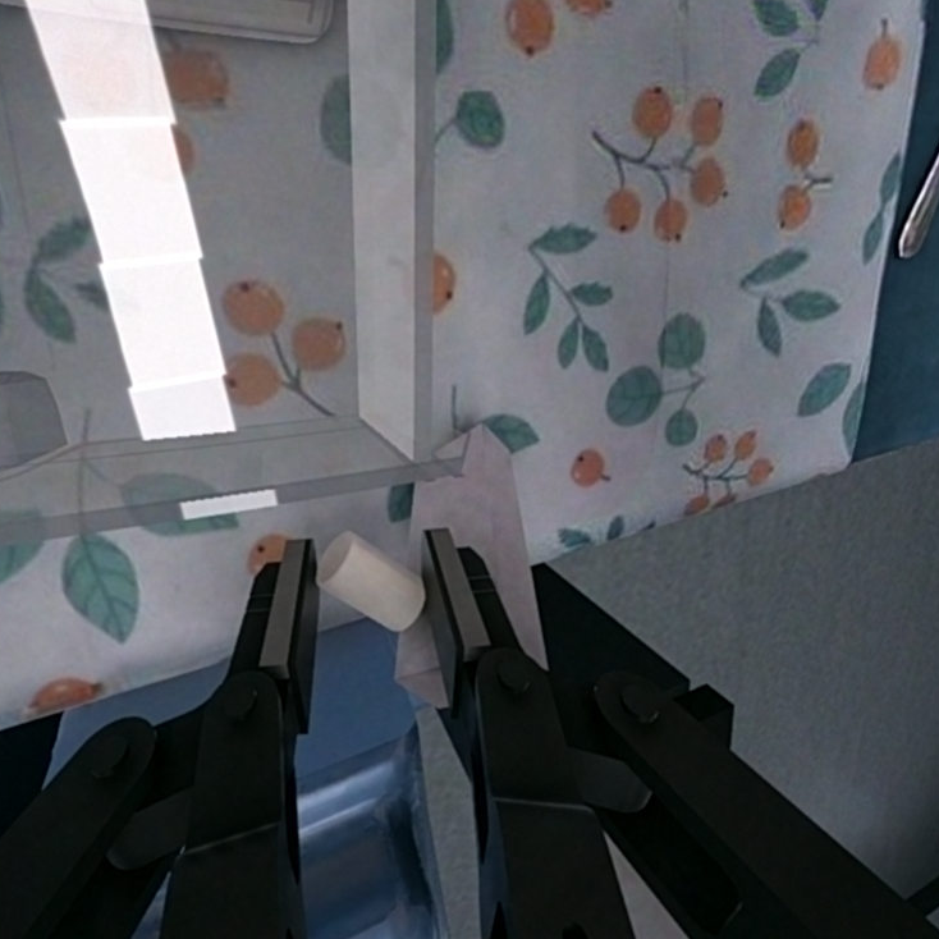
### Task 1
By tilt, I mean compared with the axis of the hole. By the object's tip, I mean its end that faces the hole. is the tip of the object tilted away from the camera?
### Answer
no
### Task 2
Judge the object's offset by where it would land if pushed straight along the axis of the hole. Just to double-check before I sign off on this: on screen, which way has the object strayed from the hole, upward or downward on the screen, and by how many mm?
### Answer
Downward, 6 mm
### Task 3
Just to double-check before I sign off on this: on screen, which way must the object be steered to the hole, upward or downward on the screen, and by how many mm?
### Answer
Upward, 6 mm
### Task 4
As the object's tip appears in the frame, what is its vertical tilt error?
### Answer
Tip tilted up
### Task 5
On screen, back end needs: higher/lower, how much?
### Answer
Higher, 3°
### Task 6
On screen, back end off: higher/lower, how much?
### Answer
Lower, 3°
